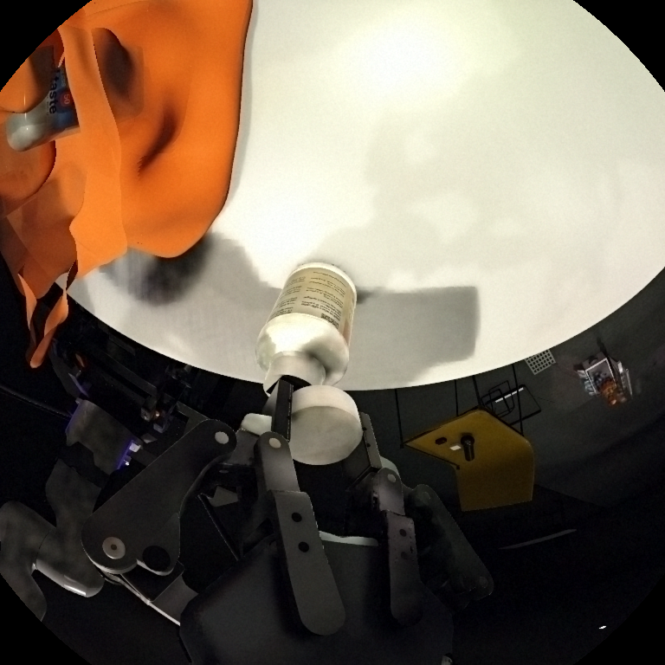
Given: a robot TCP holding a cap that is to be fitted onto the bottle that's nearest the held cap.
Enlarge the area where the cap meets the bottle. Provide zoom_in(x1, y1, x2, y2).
zoom_in(220, 300, 400, 480)
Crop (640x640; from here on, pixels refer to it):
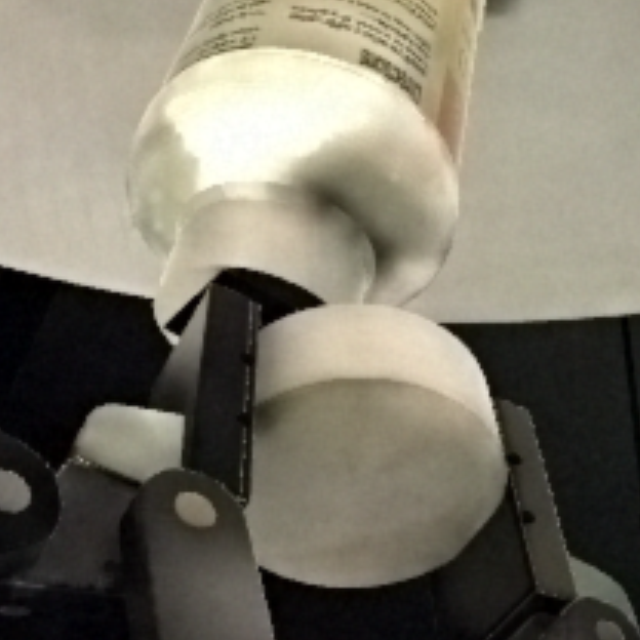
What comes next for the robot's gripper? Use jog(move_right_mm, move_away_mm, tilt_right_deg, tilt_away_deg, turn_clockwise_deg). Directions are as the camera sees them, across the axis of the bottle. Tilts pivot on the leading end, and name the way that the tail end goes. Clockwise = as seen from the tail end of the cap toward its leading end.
jog(-16.8, 3.7, -8, 21, 0)
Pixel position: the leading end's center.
[350, 417]
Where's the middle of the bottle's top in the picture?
[251, 331]
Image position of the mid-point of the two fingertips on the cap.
[344, 397]
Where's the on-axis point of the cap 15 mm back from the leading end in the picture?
[356, 492]
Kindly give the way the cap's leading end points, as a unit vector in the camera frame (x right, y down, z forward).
[-0.09, -0.40, 0.91]
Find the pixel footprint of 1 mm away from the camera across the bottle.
3.6
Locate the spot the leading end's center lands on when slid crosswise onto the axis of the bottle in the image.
[231, 401]
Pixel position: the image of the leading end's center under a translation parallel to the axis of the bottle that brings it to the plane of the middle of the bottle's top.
[364, 345]
